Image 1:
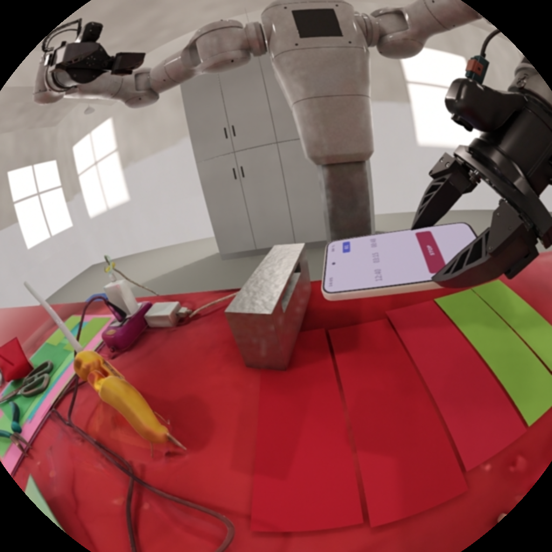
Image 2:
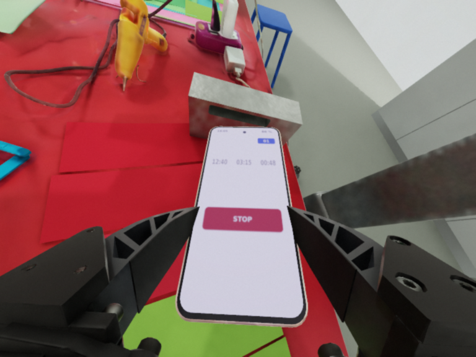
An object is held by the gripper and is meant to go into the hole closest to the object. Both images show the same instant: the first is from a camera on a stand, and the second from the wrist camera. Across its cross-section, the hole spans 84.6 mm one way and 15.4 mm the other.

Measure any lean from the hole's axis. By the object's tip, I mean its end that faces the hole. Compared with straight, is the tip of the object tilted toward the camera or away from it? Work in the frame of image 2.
The tip is tilted 7.9° away from the camera.
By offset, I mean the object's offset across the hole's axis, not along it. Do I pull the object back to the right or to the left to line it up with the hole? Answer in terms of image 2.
left
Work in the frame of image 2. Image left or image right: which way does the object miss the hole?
Image right
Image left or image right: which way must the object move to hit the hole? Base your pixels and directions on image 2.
Image left
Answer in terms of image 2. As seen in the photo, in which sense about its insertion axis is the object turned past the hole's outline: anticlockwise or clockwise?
anticlockwise
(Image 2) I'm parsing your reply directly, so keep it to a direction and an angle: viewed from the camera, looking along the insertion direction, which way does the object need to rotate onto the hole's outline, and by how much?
clockwise 16.1°
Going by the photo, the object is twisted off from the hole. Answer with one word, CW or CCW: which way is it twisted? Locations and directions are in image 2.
CCW
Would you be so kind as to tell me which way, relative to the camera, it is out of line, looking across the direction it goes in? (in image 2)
Toward the camera
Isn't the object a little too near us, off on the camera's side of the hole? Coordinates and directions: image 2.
Yes
